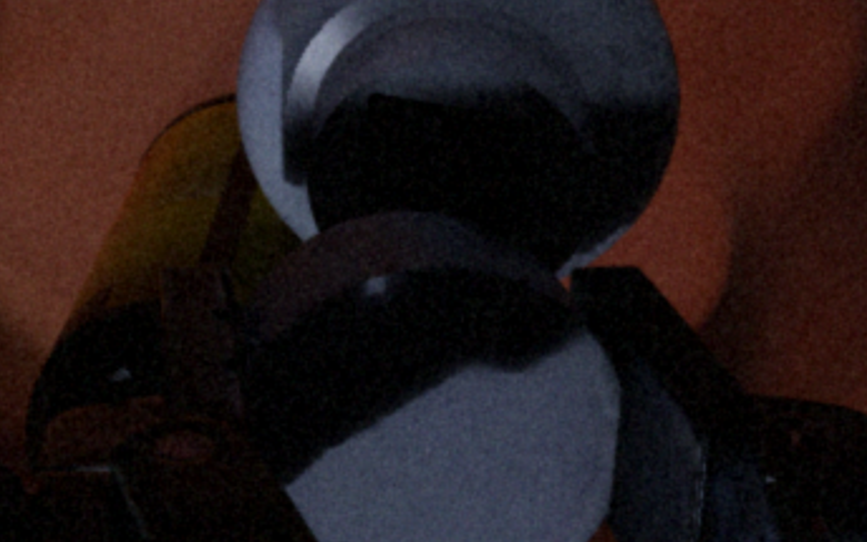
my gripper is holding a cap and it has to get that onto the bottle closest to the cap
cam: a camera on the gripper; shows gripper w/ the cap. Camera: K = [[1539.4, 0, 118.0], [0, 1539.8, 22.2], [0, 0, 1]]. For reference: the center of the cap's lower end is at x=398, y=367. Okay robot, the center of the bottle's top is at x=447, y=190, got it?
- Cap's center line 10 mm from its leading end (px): x=415, y=416
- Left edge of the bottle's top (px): x=305, y=177
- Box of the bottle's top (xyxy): [307, 59, 593, 313]
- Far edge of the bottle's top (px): x=437, y=312
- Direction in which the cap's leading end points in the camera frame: [-0.01, -0.29, 0.96]
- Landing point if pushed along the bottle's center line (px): x=405, y=285
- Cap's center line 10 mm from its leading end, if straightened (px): x=393, y=421
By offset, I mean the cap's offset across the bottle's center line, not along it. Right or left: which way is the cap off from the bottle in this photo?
It's off to the left.
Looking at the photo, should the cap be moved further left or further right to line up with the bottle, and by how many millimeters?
Further right, 3.9 mm
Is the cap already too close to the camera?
No
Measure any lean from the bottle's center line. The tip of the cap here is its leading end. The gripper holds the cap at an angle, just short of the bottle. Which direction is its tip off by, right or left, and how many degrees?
Left, 13 degrees
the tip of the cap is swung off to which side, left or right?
left
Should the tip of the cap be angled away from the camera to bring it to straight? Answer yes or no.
no
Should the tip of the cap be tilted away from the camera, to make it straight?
No
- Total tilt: 14°
